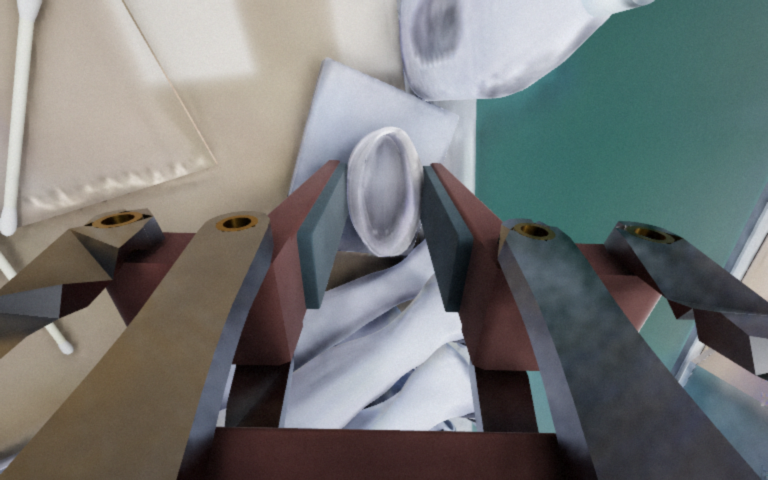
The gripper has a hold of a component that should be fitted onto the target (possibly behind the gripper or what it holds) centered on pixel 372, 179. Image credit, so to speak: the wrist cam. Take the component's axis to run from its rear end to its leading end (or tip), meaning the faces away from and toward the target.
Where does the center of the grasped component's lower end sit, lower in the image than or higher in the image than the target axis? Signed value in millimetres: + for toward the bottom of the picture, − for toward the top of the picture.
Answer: +3
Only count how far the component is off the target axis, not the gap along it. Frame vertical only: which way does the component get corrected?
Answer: Toward the top
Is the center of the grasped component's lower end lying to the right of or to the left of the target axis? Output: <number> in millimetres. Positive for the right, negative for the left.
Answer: +2
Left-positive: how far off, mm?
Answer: -2 mm
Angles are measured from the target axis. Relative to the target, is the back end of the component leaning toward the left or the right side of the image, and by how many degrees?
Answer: Toward the left side, 11.8 degrees
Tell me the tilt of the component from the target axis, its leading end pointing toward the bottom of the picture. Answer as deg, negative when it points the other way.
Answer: -0.9
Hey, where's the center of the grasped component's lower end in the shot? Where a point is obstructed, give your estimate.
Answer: [380, 187]
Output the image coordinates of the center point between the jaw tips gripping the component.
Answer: [384, 189]
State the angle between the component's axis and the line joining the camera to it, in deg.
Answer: 17.9
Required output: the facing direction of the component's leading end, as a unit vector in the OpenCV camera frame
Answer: [-0.18, -0.43, 0.88]
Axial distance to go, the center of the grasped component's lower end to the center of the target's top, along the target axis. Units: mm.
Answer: 4 mm
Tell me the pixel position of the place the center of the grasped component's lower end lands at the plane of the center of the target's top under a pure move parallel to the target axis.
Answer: [376, 184]
